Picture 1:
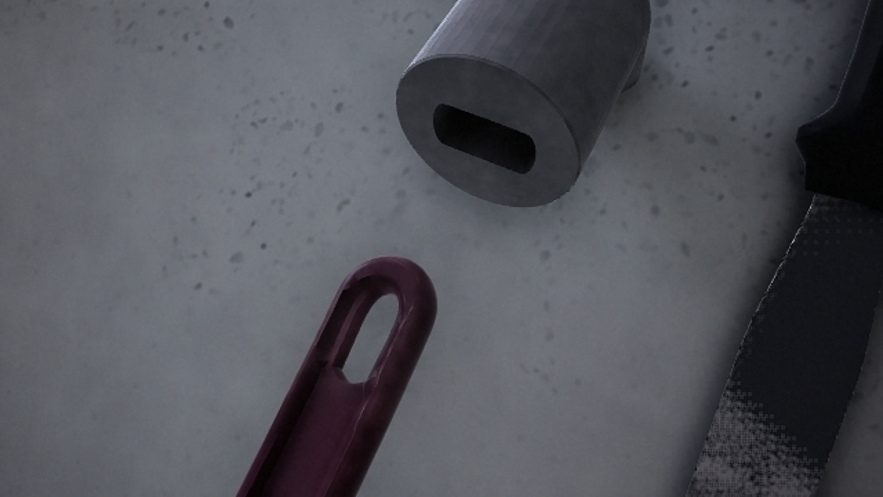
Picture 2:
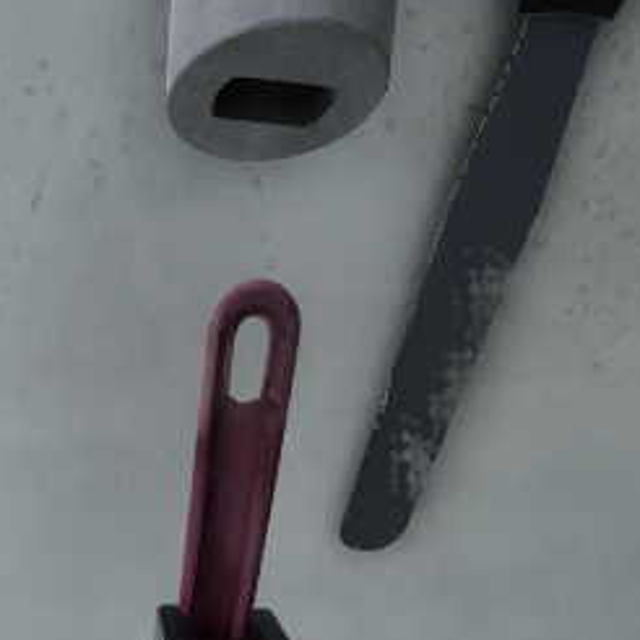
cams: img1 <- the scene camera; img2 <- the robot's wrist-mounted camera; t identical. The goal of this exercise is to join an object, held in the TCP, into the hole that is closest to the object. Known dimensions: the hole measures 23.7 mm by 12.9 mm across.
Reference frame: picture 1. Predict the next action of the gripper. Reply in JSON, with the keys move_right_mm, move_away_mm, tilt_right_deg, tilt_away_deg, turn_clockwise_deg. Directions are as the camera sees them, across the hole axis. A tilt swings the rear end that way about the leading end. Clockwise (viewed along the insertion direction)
{"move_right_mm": 0.0, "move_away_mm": 0.1, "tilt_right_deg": -6, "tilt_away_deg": -13, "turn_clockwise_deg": 13}
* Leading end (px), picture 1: (408, 260)
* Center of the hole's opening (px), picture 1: (483, 139)
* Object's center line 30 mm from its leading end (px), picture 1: (337, 410)
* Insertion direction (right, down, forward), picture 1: [0.45, -0.76, 0.47]
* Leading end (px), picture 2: (259, 278)
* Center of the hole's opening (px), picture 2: (272, 103)
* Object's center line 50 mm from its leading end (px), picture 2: (229, 514)
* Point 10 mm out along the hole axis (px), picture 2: (268, 157)
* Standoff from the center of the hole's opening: 33.3 mm
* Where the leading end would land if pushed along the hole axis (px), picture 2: (272, 102)
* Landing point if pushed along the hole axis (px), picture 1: (483, 138)

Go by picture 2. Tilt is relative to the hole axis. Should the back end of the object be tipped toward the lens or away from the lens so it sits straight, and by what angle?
Toward the lens, 14°

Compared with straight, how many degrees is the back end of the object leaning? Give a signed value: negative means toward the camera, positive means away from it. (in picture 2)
+14°
